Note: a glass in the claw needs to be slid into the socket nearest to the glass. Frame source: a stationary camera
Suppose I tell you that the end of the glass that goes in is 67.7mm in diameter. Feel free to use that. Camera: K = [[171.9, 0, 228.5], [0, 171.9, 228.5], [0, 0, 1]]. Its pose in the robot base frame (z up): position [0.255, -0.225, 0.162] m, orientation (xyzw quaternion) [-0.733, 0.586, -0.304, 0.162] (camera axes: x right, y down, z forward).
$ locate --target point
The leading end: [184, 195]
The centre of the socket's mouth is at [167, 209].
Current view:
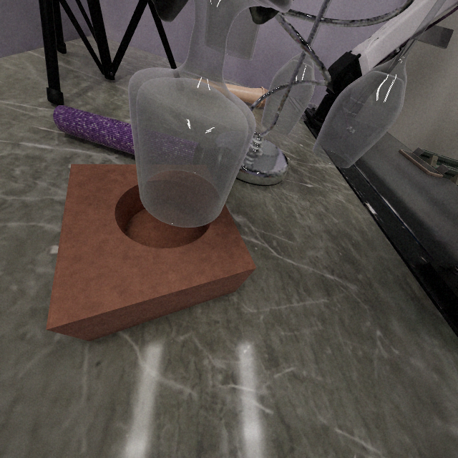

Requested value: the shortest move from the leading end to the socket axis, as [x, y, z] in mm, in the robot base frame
[-16.8, 8.3, 0.0]

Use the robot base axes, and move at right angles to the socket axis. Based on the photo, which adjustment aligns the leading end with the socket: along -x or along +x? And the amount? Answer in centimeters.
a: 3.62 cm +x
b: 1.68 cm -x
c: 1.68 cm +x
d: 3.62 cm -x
b

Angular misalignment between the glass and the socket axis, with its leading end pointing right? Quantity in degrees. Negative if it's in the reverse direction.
-3

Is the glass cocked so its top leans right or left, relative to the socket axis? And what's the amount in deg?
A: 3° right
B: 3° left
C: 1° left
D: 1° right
A

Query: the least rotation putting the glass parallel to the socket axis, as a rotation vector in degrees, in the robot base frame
[-3, 1, 0]

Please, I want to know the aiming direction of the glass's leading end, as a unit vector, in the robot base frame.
[0.01, 0.06, -1.00]

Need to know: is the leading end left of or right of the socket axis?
Right

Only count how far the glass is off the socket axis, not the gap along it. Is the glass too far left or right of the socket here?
right

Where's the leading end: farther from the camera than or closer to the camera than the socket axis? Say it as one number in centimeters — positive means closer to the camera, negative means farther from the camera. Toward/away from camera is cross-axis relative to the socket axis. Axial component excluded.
-1.36

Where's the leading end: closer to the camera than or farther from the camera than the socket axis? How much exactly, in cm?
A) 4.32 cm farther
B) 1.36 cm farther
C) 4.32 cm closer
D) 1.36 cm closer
B

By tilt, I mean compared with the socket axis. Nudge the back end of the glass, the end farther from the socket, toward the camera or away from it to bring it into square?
Away from it
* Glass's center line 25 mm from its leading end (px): [188, 170]
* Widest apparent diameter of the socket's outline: 98 px
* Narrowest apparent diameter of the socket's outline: 68 px
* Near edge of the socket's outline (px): [165, 248]
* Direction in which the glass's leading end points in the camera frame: [-0.31, 0.57, 0.76]
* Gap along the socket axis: 0.36 cm
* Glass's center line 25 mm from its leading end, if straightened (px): [186, 169]
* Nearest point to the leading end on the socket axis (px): [167, 206]
